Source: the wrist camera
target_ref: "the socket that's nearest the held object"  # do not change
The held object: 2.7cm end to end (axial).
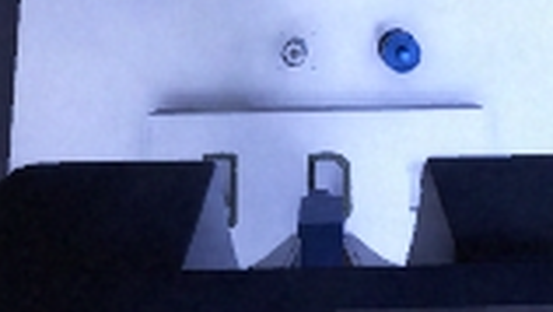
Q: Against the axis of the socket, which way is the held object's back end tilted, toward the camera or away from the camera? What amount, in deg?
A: Away, 0.7°
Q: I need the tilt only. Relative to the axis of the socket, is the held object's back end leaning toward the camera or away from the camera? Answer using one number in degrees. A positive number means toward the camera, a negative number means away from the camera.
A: -0.7
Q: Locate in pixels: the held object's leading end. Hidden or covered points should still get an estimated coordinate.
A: (321, 218)
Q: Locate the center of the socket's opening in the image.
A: (329, 189)
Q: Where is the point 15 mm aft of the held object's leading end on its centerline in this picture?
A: (321, 243)
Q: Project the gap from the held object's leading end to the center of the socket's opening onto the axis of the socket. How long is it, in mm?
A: Hard to tell from this far: about 10 to 31 mm. A closer look would help.
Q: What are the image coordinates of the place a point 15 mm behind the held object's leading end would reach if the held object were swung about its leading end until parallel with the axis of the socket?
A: (321, 243)
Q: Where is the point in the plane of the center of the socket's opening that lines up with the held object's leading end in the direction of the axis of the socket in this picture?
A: (322, 194)
